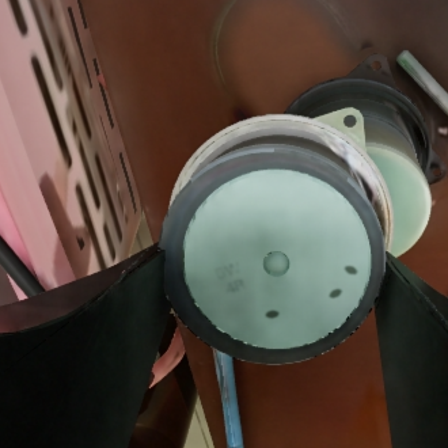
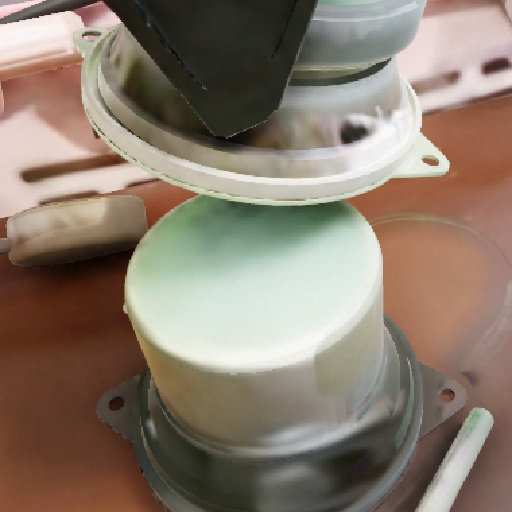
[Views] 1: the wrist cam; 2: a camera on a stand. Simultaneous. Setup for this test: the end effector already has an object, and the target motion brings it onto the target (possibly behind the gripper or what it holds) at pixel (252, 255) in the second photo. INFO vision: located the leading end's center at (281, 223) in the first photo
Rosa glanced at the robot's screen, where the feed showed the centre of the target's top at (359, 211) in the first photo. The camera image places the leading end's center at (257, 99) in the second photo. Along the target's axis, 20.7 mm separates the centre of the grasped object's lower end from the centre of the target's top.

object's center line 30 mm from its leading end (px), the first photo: (276, 256)
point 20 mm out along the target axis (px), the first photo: (364, 241)
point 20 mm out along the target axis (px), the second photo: (239, 183)
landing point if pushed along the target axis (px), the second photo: (268, 170)
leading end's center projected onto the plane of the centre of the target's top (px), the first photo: (285, 194)

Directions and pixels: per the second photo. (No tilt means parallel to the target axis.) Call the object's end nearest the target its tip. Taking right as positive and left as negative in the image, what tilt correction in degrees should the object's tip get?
15°

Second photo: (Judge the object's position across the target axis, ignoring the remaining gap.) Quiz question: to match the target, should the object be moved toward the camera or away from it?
Toward it

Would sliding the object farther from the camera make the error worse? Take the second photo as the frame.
Yes

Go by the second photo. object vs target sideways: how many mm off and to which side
7 mm, right

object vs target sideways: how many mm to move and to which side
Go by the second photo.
7 mm, left
